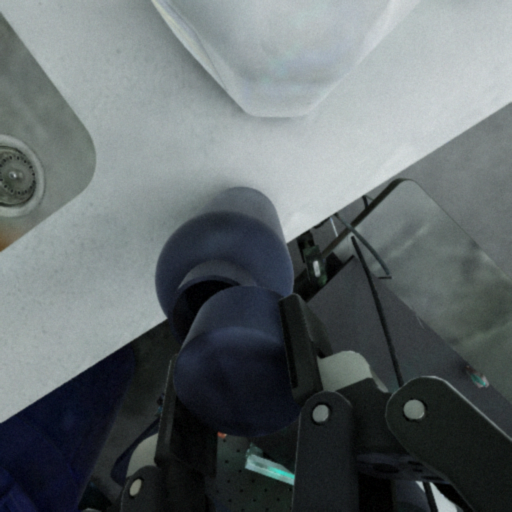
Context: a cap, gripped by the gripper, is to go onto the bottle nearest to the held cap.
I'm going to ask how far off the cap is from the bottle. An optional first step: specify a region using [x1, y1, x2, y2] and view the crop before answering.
[160, 180, 410, 430]
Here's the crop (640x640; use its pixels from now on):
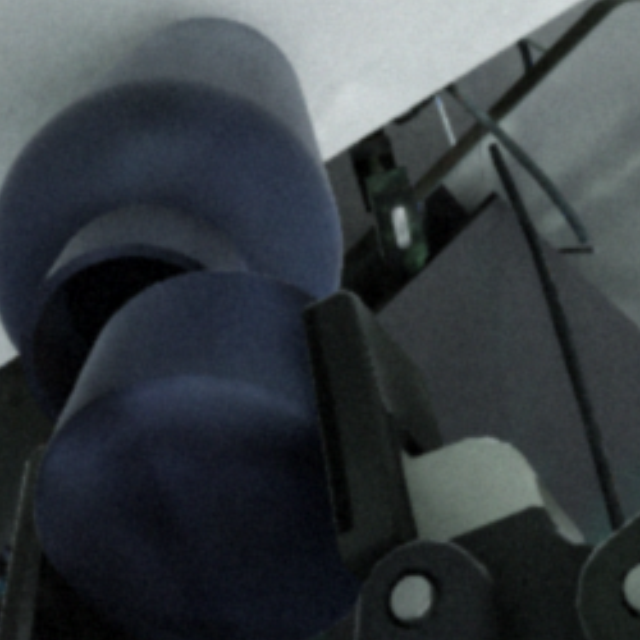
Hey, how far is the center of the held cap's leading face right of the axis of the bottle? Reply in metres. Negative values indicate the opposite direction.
0.0151
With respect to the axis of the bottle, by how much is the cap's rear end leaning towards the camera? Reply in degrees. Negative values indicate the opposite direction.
-8
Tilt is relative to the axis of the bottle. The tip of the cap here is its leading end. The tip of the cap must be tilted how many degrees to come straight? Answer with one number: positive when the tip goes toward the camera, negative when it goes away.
-8°
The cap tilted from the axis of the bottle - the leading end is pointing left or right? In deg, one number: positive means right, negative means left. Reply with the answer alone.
3
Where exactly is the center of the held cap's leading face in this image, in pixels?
(231, 396)
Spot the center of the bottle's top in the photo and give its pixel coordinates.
(136, 354)
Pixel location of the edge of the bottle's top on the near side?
(154, 244)
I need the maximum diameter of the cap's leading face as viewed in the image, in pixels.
291 px
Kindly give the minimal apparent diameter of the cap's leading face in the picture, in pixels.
242 px
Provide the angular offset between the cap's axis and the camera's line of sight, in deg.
35°
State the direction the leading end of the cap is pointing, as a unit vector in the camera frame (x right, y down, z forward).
[0.10, -0.38, 0.92]
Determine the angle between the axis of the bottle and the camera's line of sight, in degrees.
26°
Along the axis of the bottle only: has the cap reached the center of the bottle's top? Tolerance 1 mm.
No
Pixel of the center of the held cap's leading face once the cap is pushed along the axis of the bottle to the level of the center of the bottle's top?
(233, 367)
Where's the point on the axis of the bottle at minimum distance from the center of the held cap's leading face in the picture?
(128, 383)
